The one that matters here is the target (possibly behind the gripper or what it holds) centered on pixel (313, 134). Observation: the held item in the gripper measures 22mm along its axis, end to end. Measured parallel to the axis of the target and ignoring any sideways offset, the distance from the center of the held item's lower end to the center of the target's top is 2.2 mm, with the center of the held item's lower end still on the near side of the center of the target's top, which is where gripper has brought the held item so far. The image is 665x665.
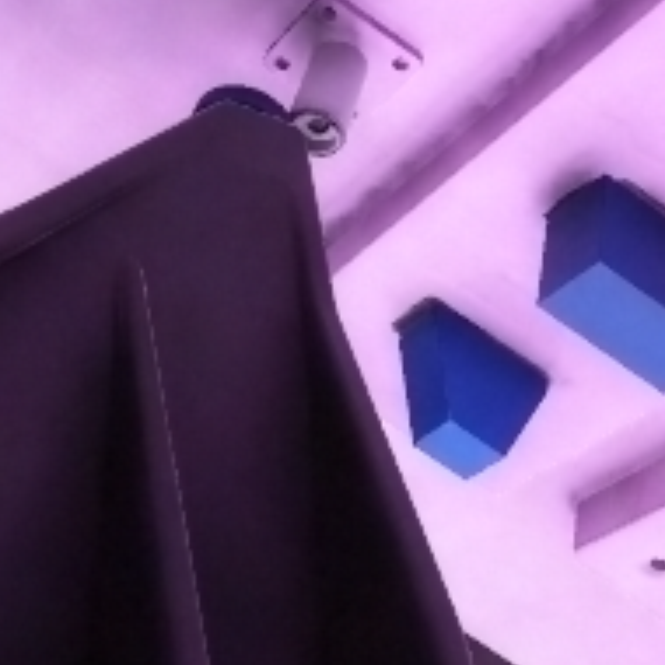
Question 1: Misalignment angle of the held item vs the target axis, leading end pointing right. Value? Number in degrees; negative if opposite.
1
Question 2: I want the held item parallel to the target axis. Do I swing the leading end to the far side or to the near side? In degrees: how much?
1 degree to the near side
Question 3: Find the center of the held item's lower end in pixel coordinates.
(246, 125)
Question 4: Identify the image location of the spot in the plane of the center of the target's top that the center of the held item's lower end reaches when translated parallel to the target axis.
(250, 114)
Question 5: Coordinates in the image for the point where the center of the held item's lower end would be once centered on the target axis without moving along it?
(309, 145)
